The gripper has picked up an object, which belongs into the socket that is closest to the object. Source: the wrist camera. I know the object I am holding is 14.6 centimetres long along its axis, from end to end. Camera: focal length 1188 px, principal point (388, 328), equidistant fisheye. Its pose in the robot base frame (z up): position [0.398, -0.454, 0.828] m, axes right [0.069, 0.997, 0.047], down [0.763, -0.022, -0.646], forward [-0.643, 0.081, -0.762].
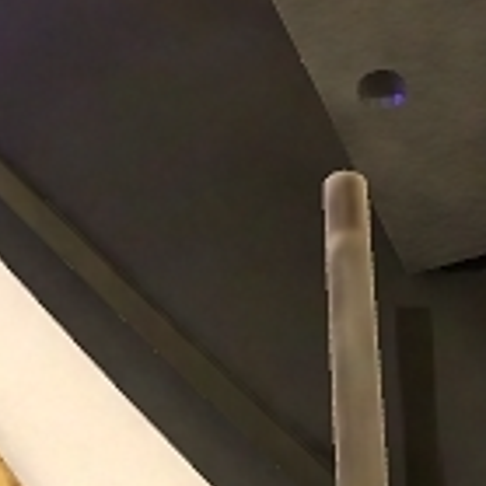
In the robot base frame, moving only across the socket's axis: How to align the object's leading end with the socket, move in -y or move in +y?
+y

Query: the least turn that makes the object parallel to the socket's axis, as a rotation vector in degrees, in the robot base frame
[0, -6, 0]

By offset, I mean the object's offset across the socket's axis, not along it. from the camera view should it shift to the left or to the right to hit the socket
to the right

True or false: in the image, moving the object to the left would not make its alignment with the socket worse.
False

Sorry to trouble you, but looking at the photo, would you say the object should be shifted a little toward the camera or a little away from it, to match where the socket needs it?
away

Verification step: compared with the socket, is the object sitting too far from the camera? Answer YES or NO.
NO

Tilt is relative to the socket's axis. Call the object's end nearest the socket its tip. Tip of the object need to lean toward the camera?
No

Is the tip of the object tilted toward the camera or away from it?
toward

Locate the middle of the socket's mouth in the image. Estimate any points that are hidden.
(381, 89)

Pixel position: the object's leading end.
(345, 184)

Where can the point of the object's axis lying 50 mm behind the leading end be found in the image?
(358, 417)

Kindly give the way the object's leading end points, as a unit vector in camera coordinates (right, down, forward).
[-0.06, -0.83, 0.55]

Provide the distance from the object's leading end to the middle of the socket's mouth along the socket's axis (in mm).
31.0 mm

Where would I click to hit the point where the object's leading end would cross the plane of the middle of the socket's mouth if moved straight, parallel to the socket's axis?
(338, 83)
